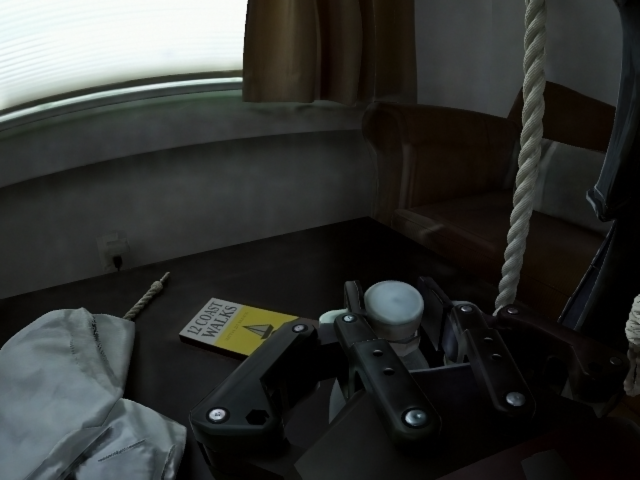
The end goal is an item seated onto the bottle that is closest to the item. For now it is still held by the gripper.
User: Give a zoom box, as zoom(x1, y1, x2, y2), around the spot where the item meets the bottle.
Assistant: zoom(310, 260, 430, 380)
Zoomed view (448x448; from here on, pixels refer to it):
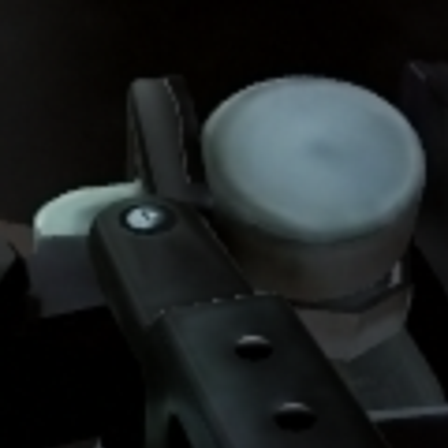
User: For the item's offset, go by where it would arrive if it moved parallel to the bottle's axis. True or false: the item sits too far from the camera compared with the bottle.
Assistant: True
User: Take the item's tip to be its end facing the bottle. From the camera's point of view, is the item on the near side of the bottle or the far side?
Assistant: The far side.
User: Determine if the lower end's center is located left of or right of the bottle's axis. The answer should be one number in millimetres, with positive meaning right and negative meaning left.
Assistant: -4.0
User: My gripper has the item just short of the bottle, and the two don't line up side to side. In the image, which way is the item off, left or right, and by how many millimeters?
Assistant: Left, 4.0 mm
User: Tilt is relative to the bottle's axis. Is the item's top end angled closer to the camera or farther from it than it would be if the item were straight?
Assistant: It's angled closer to the camera.
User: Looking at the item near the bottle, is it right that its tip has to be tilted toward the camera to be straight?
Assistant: Yes
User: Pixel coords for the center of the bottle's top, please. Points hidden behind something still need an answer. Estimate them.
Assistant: (326, 252)
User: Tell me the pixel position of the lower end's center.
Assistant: (303, 212)
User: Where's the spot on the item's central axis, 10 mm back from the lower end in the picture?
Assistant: (310, 161)
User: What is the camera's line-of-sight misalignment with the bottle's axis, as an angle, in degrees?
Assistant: 51
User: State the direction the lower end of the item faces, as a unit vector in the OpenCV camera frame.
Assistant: [0.05, 0.80, 0.60]
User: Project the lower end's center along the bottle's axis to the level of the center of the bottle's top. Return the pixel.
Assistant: (299, 232)
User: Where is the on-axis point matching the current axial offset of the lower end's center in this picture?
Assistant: (330, 231)
